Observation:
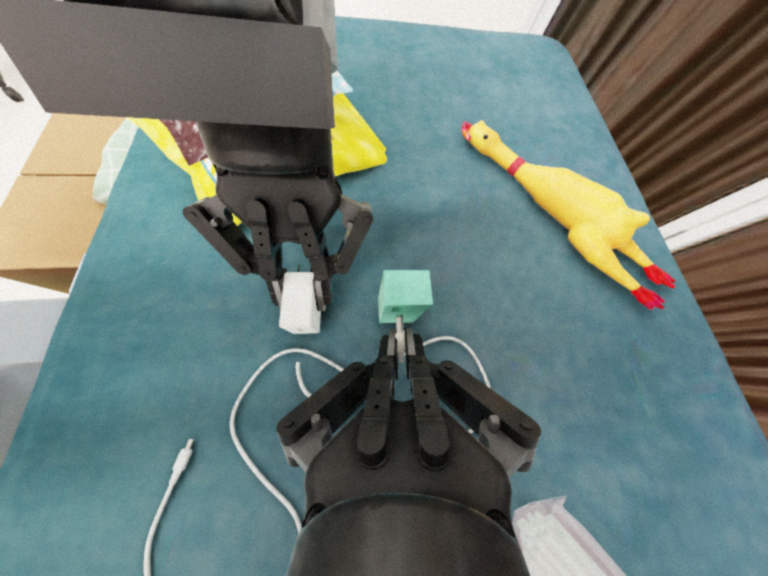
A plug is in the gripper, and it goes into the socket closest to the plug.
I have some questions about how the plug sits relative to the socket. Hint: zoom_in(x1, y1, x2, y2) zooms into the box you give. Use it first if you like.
zoom_in(350, 280, 450, 380)
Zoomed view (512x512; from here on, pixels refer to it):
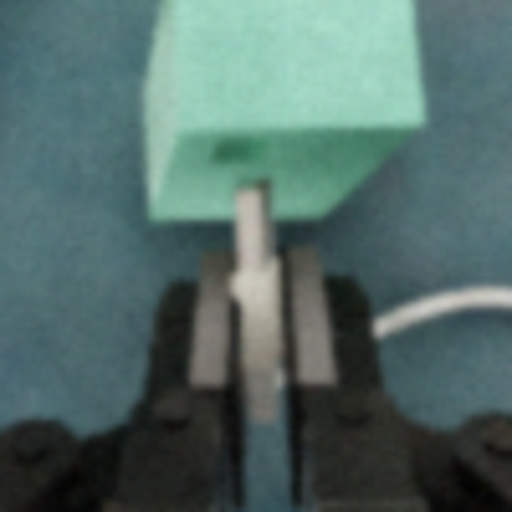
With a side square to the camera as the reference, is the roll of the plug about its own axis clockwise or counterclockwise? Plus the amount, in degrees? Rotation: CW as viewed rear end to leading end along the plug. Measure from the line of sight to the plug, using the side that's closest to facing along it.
Counterclockwise, 8°
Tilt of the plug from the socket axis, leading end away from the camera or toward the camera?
Toward
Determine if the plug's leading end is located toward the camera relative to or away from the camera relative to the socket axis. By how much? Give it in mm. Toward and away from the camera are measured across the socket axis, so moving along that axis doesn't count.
Unclear from this view: somewhere between 10 mm toward and 6 mm away. I'd look again from closer, or from another side.
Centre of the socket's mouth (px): (240, 151)
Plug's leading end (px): (253, 185)
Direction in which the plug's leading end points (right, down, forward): [-0.04, -1.00, -0.03]
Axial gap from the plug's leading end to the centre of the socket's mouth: 6 mm
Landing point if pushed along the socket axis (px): (251, 147)
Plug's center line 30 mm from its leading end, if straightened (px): (265, 385)
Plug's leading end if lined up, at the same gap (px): (243, 189)
